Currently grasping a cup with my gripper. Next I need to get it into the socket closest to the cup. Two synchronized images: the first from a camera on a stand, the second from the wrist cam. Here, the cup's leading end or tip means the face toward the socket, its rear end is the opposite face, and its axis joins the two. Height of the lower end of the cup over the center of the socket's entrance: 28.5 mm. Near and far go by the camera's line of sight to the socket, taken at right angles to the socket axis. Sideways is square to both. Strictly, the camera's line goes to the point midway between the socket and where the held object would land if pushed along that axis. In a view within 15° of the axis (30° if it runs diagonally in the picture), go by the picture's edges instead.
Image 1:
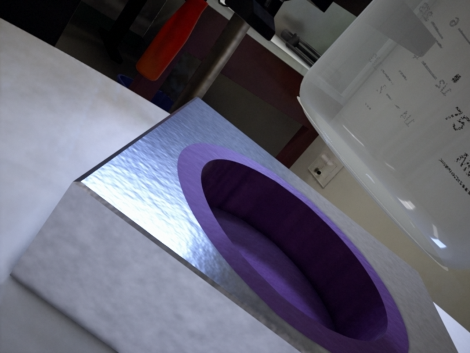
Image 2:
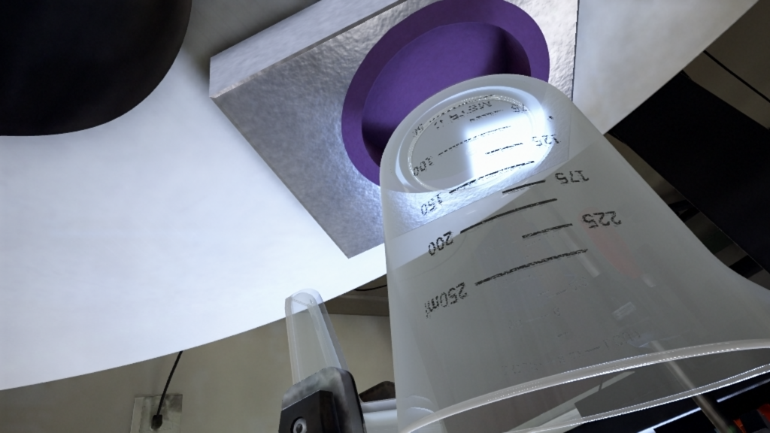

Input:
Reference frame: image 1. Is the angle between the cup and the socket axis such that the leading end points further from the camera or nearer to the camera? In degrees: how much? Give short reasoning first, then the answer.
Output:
If it were straight, the cup would be seen about 82° from end-on
It's seen about 86° from end-on
Its rear end leans 86 - 82 = 4° further from the camera, so its leading end points nearer to the camera
=> Nearer, 4°
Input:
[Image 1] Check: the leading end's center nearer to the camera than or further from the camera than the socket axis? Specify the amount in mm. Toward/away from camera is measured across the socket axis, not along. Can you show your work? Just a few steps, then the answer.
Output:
Image 1: leading end at (366, 181), socket at (297, 238)
Image 2: leading end at (470, 149), socket at (447, 114)
Let g be the gap along the axis, d the offset away from image 1's camera, and s the offset to the right in image 1
s ≈ 3.0 mm
In image 1 it looks 25.3 mm out along the axis: 0.94 g + 0.33 d = 25.3
In image 2 it looks 0.0 mm across the axis (right is positive): -0.54 d - 0.84 s = 0.0
Solving: g = 28.6 mm, d = -4.7 mm
=> Nearer, 4.7 mm
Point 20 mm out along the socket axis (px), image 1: (340, 193)
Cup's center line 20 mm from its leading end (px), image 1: (425, 134)
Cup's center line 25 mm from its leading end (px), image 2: (492, 203)
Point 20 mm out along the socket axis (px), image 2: (467, 143)
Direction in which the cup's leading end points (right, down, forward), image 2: [-0.15, -0.79, 0.59]
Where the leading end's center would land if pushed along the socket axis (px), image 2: (441, 106)
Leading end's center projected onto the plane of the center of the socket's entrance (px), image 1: (300, 249)
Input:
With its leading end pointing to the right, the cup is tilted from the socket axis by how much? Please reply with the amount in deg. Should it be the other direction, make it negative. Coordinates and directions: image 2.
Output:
9
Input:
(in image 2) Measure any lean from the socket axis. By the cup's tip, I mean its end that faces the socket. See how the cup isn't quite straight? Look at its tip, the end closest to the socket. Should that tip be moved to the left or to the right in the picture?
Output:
Left
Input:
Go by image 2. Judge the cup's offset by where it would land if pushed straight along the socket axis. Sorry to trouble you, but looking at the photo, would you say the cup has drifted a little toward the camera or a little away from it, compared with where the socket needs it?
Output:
toward
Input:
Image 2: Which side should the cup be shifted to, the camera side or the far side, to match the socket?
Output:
The far side, 5.6 mm.
